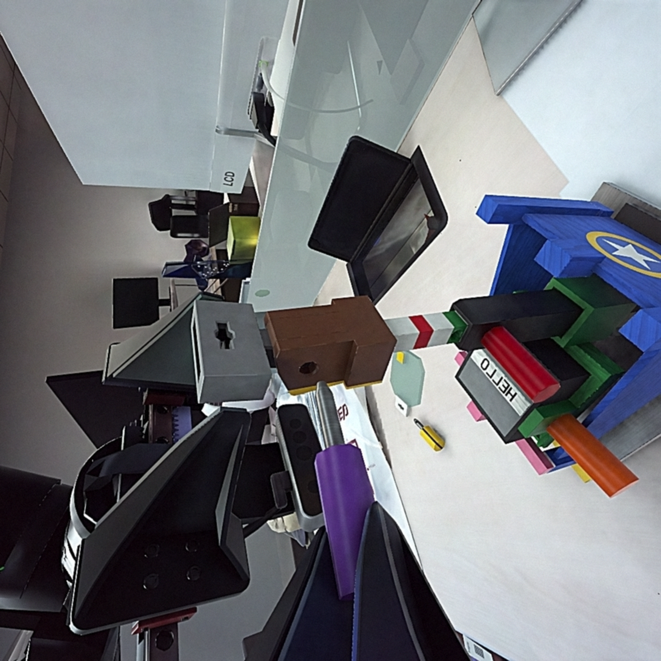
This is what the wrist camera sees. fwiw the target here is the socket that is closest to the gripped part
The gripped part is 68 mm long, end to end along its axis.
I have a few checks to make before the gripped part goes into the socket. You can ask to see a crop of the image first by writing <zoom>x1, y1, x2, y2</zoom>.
<zoom>270, 330, 390, 450</zoom>
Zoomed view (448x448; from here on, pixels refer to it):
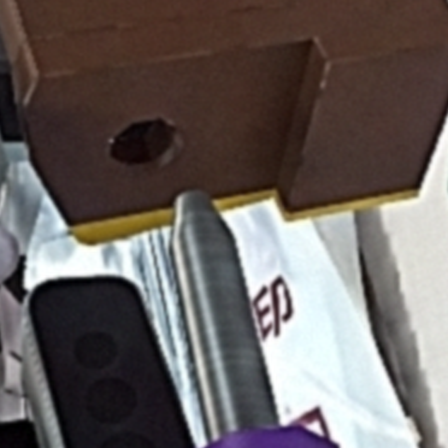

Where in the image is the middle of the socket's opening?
(144, 147)

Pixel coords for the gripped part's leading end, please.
(191, 199)

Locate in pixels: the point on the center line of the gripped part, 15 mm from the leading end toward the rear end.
(219, 322)

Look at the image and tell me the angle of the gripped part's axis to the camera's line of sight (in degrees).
54.3

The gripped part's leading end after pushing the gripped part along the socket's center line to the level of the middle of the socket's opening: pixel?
(160, 122)

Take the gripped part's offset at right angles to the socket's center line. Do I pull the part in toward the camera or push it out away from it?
Push it out away from the camera, 3.1 mm.

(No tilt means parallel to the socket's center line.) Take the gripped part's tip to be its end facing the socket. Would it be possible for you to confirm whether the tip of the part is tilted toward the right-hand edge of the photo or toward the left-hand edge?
It is tilted toward the right-hand edge.
